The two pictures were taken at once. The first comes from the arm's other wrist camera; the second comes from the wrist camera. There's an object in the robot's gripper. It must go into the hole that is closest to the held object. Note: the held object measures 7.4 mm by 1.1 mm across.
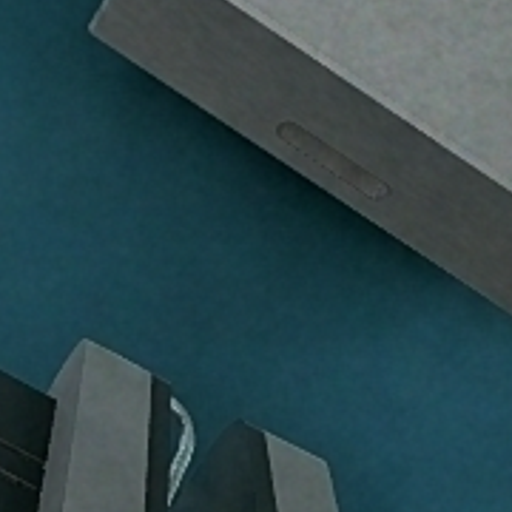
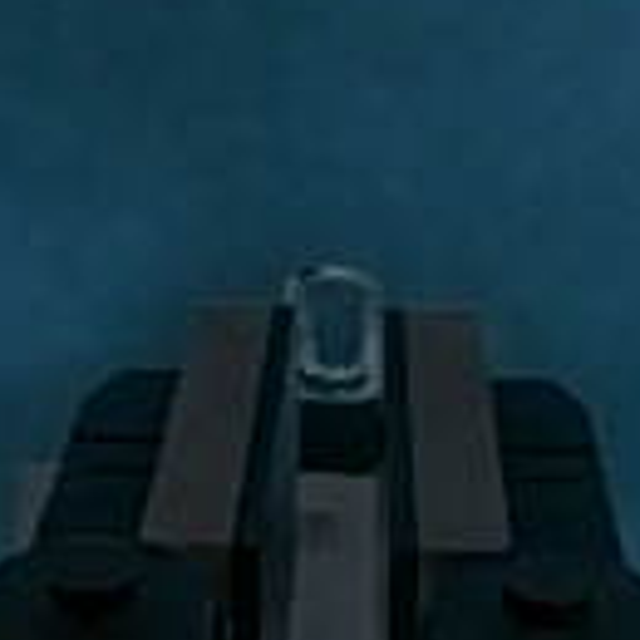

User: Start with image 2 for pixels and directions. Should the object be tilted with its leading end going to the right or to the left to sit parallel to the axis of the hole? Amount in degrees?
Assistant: left, 2°

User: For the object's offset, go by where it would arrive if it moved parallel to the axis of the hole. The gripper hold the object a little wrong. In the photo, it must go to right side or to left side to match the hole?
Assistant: Left side

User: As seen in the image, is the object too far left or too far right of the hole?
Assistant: Too far right

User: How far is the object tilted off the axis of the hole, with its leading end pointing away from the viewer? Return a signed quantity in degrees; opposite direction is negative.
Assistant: 12
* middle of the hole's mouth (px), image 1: (333, 161)
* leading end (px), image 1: (167, 394)
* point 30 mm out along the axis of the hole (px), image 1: (153, 465)
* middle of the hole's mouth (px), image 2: (276, 529)
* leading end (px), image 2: (330, 396)
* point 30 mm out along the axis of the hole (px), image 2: (312, 357)
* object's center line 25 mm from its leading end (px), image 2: (342, 285)
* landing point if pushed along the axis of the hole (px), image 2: (299, 532)
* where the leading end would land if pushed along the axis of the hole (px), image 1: (314, 147)
